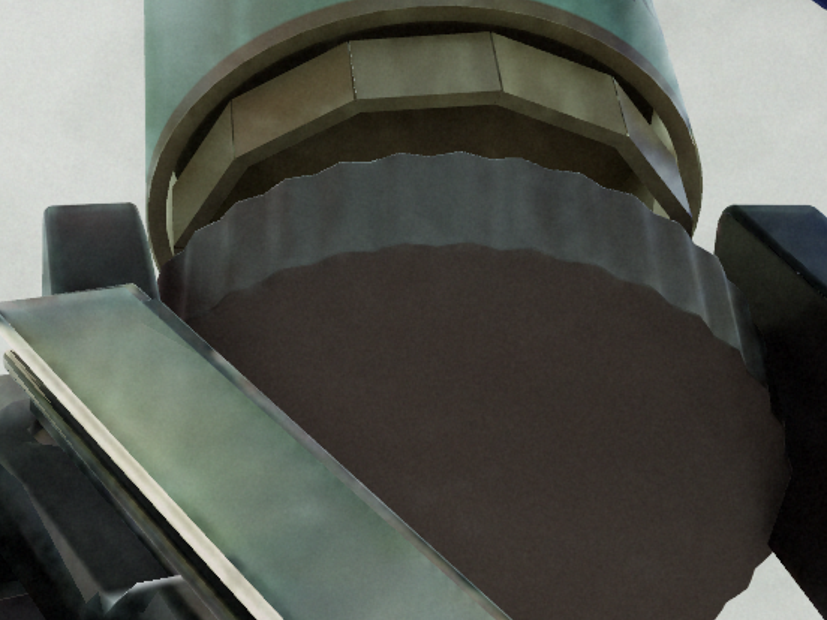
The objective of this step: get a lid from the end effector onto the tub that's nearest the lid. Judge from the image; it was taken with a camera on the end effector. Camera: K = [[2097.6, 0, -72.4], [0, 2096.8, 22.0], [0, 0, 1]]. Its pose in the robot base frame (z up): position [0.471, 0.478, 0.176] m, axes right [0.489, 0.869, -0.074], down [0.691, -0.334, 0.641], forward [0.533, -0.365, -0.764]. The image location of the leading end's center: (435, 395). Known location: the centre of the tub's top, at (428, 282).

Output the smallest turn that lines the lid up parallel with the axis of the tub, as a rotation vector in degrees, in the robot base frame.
[-2, 6, 0]

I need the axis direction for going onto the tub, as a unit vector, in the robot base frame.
[0.00, 0.00, -1.00]

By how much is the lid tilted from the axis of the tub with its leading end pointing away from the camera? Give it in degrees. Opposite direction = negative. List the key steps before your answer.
If it were straight, the lid would be seen about 50° from end-on
It's seen about 45° from end-on
Its rear end leans 50 - 45 = 5° nearer to the camera, so its leading end points further from the camera
Answer: +5

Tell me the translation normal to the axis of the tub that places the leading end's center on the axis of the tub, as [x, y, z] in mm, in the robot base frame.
[2.1, 0.2, 0.0]

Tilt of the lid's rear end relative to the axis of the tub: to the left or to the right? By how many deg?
Left, 3°

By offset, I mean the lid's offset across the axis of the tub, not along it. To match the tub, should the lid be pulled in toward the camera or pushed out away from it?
Pushed out

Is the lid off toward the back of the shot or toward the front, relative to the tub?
Toward the front
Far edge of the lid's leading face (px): (464, 602)
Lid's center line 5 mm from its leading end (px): (438, 442)
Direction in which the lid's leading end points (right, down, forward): [0.15, -0.58, 0.80]
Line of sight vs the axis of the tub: 47°
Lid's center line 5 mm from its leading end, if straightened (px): (443, 446)
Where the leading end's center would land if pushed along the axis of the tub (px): (417, 267)
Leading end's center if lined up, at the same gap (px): (447, 410)
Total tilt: 6°
